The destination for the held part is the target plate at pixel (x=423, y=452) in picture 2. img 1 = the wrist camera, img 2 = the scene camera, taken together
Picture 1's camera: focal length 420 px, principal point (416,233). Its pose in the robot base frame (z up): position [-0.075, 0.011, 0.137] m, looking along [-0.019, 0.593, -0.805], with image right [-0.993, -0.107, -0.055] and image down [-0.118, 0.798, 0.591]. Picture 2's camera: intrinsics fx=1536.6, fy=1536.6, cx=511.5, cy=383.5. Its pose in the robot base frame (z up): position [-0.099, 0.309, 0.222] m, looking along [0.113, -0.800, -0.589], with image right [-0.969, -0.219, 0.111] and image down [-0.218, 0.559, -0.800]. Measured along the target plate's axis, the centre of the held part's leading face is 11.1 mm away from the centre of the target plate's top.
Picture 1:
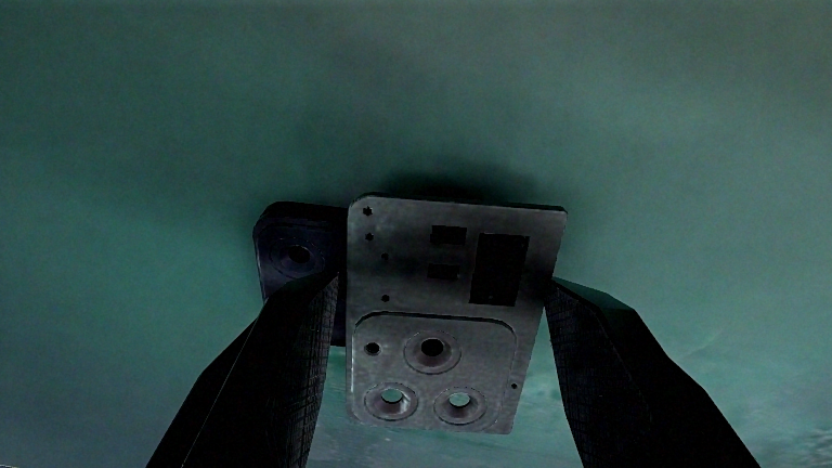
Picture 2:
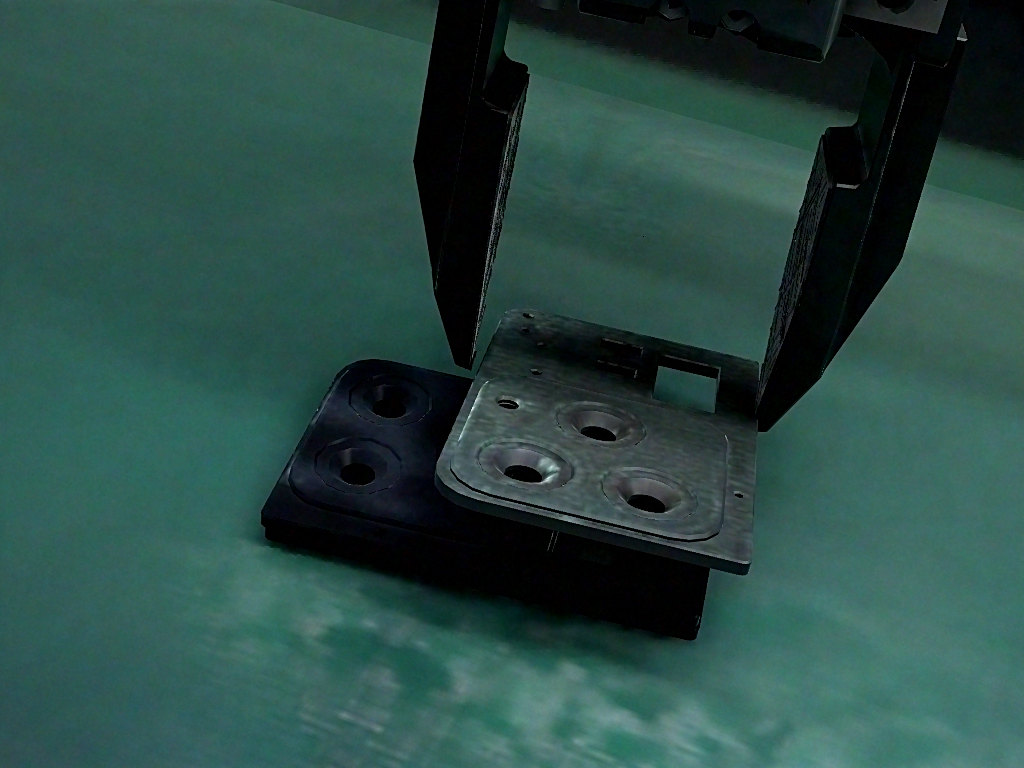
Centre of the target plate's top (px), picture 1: (332,296)
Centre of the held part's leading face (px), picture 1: (440,327)
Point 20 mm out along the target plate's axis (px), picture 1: (315,351)
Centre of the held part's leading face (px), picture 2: (610,428)
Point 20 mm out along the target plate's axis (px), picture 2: (432,360)
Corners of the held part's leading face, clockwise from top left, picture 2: (505,313), (757,372), (748,577), (423,499)
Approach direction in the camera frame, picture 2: [-0.11, 0.80, 0.59]
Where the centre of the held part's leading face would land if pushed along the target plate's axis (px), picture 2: (601,477)
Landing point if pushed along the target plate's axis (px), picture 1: (441,298)
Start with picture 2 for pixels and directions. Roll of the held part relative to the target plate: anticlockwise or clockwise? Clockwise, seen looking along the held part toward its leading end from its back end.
Anticlockwise
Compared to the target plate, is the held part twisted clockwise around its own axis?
No
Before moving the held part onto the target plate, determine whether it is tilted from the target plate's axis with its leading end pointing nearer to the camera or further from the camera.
Nearer
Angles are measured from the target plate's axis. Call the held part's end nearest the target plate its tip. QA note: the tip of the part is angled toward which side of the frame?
Left
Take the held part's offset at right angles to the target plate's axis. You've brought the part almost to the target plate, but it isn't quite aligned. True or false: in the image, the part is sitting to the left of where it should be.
False
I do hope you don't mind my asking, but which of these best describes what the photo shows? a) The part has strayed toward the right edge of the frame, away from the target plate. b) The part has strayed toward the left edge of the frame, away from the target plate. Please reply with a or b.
a
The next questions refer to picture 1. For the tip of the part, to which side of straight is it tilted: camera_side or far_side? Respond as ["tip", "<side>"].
["tip", "far_side"]
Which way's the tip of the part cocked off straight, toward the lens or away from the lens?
Away
